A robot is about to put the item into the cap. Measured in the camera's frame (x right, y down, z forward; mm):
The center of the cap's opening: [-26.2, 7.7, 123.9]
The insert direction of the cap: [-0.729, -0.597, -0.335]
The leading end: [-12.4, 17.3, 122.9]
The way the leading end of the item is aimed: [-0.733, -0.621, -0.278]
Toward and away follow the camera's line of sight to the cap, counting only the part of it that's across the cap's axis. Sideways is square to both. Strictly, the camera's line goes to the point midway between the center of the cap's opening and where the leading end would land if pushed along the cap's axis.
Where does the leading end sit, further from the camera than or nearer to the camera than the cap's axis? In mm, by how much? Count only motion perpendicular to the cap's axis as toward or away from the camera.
nearer, 6.6 mm
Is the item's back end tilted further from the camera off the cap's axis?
no
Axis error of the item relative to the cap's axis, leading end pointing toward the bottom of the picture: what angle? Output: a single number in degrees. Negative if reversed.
-2
